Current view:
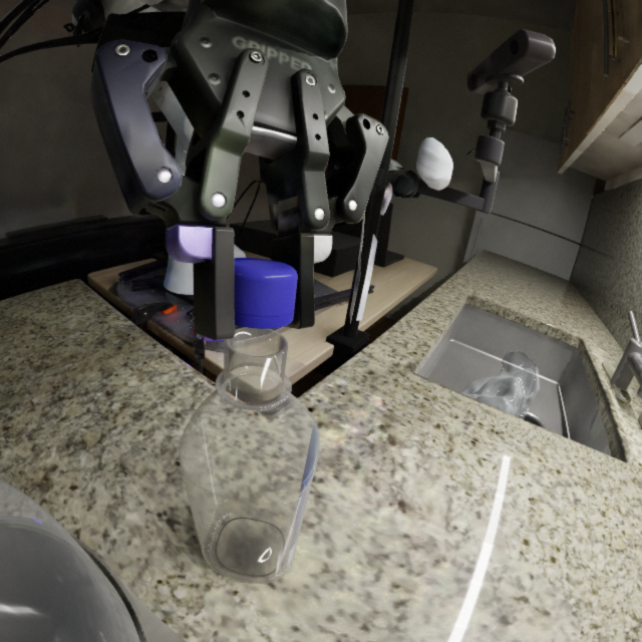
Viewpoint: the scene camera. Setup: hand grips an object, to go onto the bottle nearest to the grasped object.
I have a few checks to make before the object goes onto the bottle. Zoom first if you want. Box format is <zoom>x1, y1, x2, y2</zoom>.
<zoom>190, 240, 330, 380</zoom>
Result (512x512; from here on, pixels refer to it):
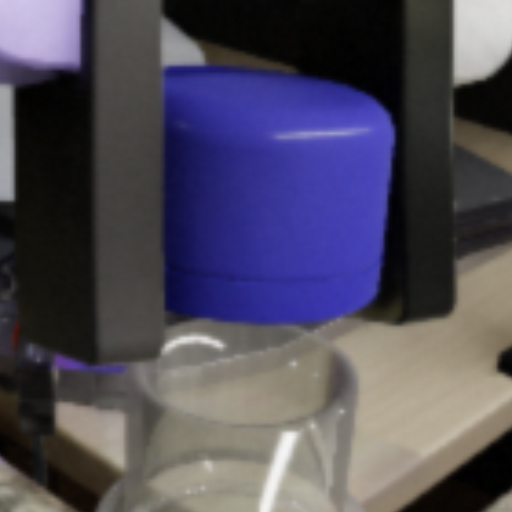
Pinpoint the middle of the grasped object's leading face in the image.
(235, 273)
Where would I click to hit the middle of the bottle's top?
(243, 370)
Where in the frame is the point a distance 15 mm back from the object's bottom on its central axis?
(250, 133)
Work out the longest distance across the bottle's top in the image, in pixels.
230 px
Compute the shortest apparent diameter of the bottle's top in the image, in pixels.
115 px
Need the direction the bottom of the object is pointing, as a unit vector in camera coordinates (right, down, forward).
[-0.16, 0.94, 0.31]
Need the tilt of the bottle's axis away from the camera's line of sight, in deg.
60°
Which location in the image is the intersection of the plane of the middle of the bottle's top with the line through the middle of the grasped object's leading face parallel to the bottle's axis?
(229, 362)
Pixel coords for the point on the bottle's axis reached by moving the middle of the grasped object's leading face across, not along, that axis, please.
(250, 281)
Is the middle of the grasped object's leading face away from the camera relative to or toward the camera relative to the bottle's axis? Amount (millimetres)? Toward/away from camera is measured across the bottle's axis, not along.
away, 1.6 mm
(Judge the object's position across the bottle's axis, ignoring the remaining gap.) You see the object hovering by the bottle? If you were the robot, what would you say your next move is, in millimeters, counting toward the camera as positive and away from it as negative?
+1.6 mm
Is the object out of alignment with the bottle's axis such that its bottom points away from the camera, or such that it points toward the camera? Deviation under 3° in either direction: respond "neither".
toward
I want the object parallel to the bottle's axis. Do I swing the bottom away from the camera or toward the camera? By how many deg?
away, 7°
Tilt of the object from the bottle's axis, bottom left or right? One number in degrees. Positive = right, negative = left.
-1
